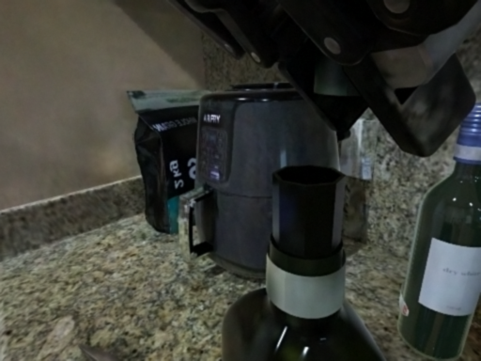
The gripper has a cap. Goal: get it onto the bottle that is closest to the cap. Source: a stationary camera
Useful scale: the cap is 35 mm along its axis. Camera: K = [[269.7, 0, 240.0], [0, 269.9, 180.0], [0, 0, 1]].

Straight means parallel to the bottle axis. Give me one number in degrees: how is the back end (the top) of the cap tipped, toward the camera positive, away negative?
+3.3°
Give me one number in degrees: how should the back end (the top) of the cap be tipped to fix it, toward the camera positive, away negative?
-3.3°
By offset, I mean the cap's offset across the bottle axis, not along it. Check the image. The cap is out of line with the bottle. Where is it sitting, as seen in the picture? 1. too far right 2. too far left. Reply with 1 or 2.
1
